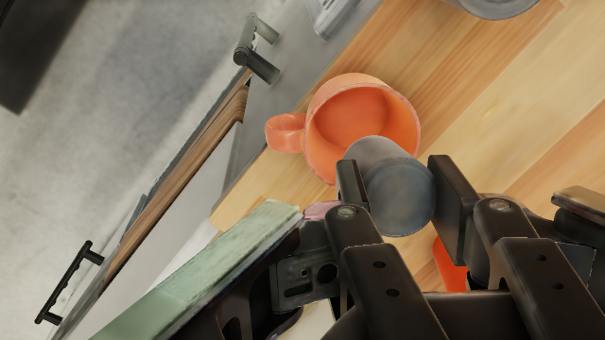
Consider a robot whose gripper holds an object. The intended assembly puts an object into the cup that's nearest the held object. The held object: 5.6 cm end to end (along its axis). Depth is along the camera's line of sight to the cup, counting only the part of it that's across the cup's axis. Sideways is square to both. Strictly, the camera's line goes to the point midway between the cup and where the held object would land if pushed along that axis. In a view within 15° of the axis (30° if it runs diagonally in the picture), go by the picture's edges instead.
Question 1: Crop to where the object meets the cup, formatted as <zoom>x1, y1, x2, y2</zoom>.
<zoom>190, 10, 500, 320</zoom>
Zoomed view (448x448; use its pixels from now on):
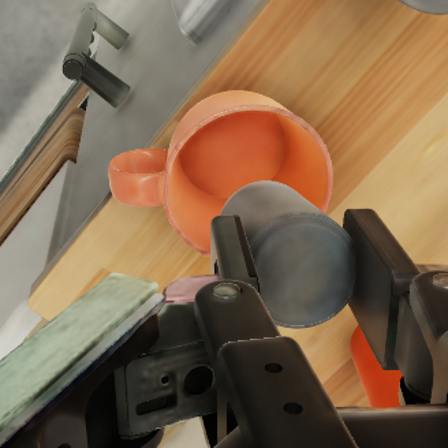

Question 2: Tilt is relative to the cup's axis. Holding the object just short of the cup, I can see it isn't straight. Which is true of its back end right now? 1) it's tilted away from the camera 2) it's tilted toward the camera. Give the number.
2

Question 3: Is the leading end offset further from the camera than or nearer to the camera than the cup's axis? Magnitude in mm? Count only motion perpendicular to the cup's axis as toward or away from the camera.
0 mm

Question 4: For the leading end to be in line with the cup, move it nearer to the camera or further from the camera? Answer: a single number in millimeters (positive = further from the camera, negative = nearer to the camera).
0
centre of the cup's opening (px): [248, 188]
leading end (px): [264, 226]
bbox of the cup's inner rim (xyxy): [168, 111, 327, 258]
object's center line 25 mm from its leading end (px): [279, 245]
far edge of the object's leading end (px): [281, 268]
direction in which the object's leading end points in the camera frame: [-0.01, -0.20, 0.98]
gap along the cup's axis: 29 mm
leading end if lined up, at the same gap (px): [263, 227]
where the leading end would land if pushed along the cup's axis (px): [248, 188]
